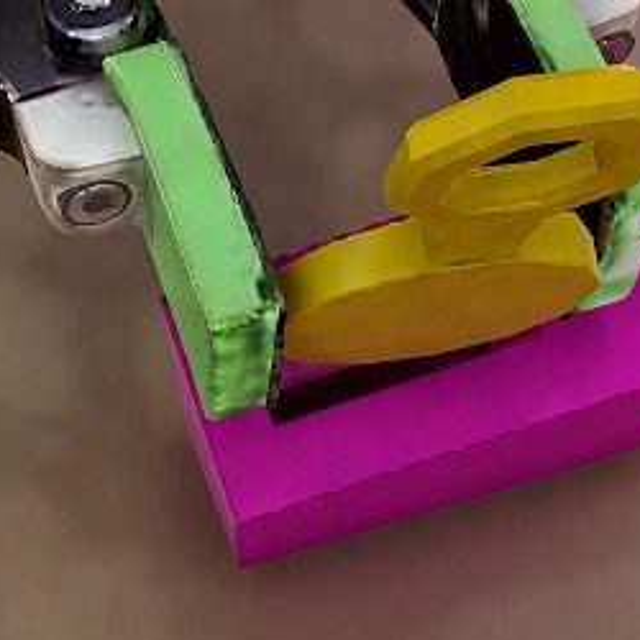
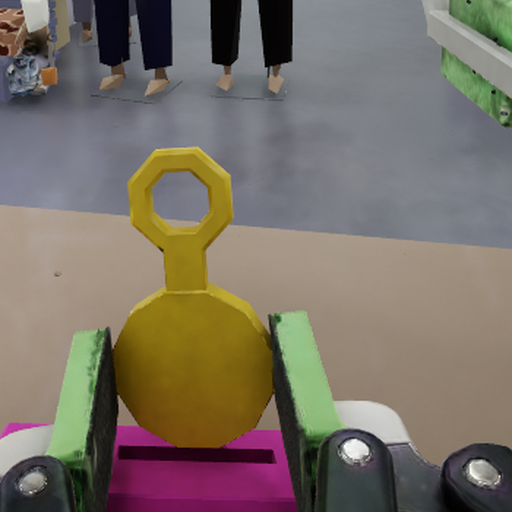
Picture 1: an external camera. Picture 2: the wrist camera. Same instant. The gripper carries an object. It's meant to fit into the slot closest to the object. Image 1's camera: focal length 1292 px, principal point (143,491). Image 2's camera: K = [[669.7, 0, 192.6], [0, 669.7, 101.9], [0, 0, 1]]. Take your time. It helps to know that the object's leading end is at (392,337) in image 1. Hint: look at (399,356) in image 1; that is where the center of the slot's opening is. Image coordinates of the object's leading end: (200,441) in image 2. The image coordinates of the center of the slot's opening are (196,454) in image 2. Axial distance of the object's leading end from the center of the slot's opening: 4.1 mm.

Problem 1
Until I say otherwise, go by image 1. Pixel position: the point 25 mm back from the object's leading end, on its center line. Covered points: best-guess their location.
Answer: (440,273)
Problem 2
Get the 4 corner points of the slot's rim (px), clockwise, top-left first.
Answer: (257,378), (527,286), (544,335), (273,426)
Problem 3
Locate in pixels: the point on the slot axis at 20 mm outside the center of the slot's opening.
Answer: (423,334)
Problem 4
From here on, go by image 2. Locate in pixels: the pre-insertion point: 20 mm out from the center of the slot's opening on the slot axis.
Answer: (199,367)
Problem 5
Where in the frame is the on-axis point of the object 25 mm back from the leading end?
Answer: (191,334)
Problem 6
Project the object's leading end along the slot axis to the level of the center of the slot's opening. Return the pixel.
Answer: (199,459)
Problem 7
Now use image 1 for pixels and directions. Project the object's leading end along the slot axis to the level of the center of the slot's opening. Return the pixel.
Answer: (388,342)
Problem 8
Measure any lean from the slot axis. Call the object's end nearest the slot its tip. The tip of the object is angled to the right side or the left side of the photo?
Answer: It is angled to the left side.
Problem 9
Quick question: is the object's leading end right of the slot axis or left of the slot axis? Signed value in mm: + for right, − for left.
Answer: -1.4
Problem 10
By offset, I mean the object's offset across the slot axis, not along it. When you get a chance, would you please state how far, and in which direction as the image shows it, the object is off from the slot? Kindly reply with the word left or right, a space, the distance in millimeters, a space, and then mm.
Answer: left 1.4 mm
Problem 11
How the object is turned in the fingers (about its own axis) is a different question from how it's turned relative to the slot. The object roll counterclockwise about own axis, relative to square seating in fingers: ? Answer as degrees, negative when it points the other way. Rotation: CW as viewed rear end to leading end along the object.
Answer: -10
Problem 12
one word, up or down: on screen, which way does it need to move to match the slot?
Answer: down
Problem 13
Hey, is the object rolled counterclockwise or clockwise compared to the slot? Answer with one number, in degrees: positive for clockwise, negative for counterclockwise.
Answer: 11
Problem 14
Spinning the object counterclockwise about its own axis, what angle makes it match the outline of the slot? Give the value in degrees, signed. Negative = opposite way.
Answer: 11
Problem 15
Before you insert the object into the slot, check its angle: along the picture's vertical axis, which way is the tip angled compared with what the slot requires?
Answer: Down
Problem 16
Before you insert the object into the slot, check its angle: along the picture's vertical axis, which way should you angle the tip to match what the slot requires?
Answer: Up
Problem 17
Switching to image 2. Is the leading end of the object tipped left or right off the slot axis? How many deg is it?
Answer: 7° right
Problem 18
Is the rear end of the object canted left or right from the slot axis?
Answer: Left
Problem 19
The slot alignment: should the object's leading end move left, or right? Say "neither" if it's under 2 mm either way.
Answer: neither
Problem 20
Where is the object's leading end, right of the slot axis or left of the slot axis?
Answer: Right
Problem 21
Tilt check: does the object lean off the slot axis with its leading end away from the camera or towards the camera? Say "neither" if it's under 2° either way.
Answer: Away
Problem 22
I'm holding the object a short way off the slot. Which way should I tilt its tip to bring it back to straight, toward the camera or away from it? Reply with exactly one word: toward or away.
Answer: toward
